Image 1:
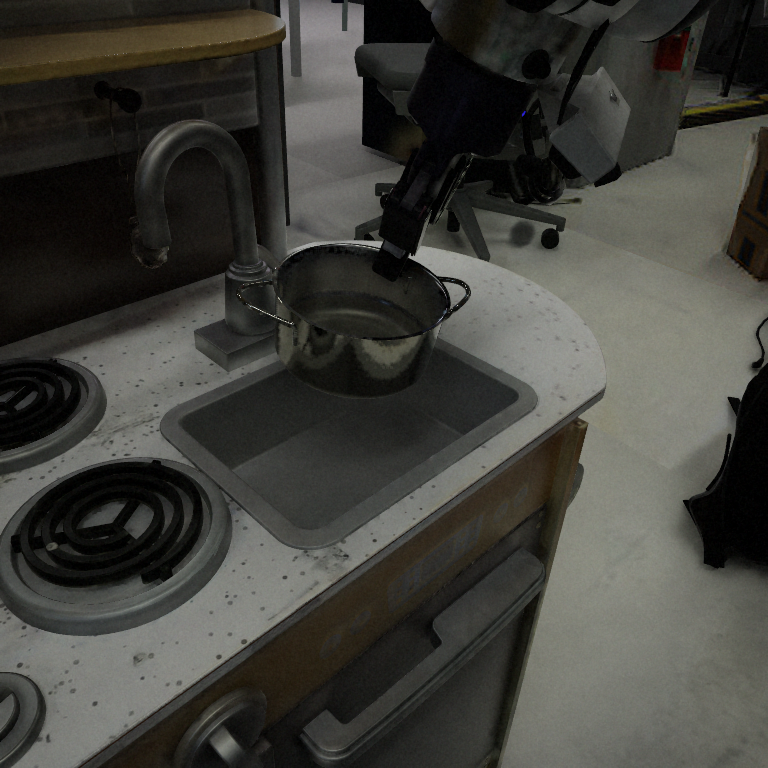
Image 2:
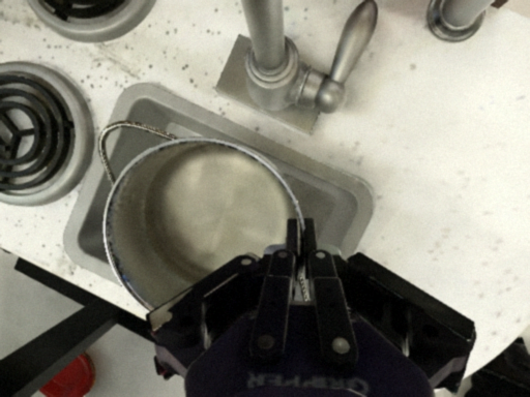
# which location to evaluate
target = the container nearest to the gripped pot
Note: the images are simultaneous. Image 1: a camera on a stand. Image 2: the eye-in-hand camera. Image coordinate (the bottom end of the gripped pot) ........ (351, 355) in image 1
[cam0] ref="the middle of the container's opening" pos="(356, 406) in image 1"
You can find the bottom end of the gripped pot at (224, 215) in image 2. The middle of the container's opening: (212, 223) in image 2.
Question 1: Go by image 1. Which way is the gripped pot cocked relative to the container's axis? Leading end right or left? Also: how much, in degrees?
Left, 7°

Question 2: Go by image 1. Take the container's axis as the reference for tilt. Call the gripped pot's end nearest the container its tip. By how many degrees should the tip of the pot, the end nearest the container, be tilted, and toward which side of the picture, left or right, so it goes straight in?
7° to the right

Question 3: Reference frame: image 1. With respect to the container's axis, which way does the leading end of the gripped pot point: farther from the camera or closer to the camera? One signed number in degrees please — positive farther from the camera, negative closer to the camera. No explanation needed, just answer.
4

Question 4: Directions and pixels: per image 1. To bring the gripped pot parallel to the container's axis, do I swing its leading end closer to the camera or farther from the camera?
Closer

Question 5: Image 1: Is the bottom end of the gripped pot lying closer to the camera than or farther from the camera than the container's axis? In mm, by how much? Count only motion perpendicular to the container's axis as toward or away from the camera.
Farther, 21 mm

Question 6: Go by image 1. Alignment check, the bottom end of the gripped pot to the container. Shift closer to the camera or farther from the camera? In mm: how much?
Closer, 21 mm

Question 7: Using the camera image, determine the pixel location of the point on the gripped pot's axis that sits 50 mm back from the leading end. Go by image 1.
(360, 300)

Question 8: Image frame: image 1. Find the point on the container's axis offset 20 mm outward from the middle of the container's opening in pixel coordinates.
(357, 385)

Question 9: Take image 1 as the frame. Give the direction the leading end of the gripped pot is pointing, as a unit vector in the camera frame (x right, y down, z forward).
[-0.16, 0.77, 0.62]

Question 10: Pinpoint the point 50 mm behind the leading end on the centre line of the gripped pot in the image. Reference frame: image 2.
(207, 235)

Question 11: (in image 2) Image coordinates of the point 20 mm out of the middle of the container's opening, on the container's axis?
(206, 227)

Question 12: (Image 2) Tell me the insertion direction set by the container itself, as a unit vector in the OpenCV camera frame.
[0.08, -0.07, 0.99]

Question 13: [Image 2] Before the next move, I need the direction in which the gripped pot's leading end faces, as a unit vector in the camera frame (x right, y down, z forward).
[0.10, -0.22, 0.97]

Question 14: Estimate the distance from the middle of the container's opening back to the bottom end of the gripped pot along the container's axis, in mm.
33 mm

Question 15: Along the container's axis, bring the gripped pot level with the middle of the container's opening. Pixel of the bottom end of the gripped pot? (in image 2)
(232, 210)

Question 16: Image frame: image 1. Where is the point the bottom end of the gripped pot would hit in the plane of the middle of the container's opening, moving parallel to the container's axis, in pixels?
(351, 390)
